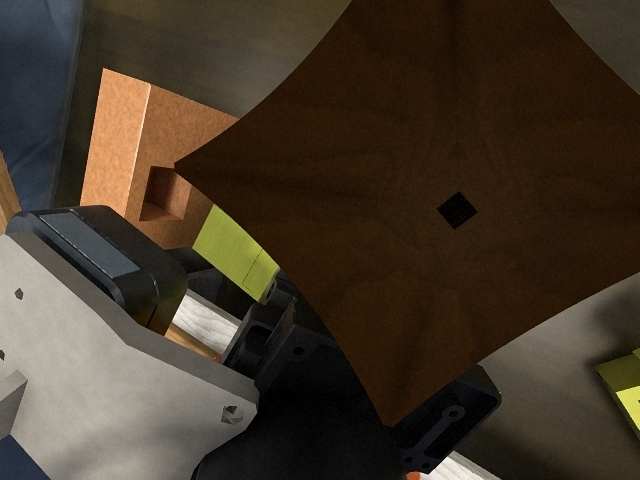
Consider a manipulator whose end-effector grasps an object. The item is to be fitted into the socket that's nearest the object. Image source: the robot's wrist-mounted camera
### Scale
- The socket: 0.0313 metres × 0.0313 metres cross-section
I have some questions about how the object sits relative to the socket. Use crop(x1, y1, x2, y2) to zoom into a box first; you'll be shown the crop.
crop(120, 110, 310, 300)
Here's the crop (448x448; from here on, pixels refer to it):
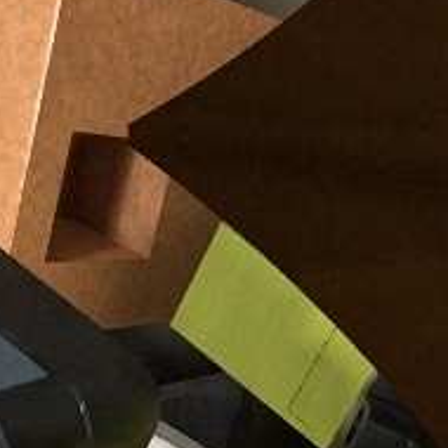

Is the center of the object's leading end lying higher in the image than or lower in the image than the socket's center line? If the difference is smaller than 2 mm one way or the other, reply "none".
lower

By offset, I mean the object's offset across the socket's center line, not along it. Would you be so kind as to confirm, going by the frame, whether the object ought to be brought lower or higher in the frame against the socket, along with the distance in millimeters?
Higher, 2.5 mm

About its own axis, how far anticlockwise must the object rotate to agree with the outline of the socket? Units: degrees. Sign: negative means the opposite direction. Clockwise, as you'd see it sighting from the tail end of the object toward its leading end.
-1

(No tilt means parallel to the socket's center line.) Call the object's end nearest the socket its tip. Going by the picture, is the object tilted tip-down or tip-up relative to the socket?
tip-up

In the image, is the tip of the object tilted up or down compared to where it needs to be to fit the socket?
up

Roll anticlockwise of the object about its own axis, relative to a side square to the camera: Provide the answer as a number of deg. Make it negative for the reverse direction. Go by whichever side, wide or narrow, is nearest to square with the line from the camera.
27

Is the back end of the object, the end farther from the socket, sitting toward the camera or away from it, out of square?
Away from it

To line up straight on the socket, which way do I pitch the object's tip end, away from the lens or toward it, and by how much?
Away from the lens, 8°

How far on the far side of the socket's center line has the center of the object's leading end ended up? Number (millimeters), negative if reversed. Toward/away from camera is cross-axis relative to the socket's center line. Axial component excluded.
18.5

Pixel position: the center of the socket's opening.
x=114, y=200

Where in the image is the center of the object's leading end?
x=233, y=269

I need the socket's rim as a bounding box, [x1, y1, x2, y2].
[44, 130, 177, 263]

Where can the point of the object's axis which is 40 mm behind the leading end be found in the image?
x=353, y=362

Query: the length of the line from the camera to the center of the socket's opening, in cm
21.2 cm

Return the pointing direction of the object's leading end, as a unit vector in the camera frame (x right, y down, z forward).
[-0.79, -0.58, 0.21]

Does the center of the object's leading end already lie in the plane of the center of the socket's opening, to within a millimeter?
no

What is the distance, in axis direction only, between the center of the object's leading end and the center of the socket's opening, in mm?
26.3 mm

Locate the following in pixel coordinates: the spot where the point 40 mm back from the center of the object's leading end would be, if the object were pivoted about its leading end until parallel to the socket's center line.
x=362, y=332

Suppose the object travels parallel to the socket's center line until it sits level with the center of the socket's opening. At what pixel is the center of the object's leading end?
x=158, y=232

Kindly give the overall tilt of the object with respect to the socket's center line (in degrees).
14°
